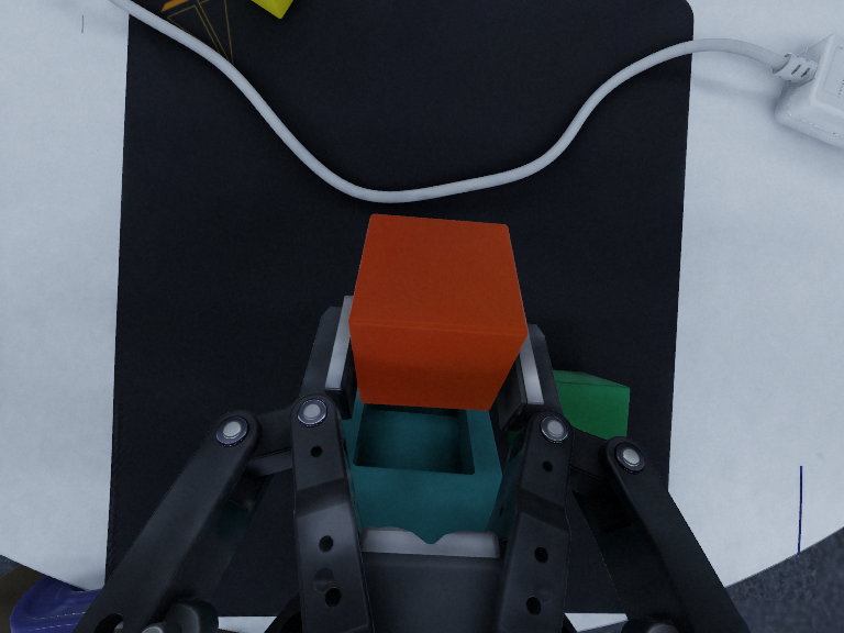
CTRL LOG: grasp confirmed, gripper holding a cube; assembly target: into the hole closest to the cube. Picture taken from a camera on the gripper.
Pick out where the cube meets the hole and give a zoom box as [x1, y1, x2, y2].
[180, 200, 580, 600]
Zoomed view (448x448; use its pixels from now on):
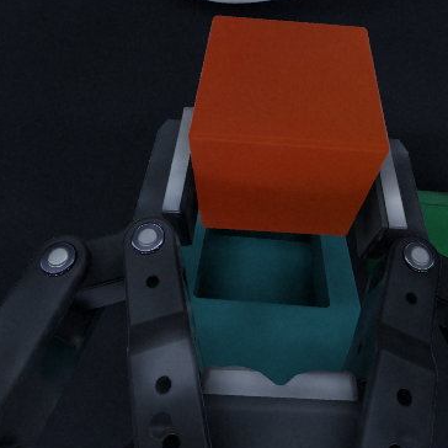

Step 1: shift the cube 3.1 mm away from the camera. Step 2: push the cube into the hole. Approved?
Not yet. That move goes the wrong way. Tilt the cube's rear end 20° away from the camera, pivoting on its leading end. Shift the cube 3.1 mm toward the camera. Then slide it straight in.

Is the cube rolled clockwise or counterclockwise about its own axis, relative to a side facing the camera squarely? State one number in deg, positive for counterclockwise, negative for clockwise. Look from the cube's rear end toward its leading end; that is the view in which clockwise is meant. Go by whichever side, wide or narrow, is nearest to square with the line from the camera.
6

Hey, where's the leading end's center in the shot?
[276, 171]

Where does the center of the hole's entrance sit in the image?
[263, 248]

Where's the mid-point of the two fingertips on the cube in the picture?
[282, 124]

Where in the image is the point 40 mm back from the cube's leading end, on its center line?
[287, 97]

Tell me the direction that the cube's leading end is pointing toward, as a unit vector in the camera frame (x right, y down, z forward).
[-0.07, 0.63, 0.77]

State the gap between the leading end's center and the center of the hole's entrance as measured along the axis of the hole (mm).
38.1 mm

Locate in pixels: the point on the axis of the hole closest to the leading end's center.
[275, 176]

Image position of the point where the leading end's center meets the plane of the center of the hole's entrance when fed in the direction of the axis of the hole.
[264, 243]
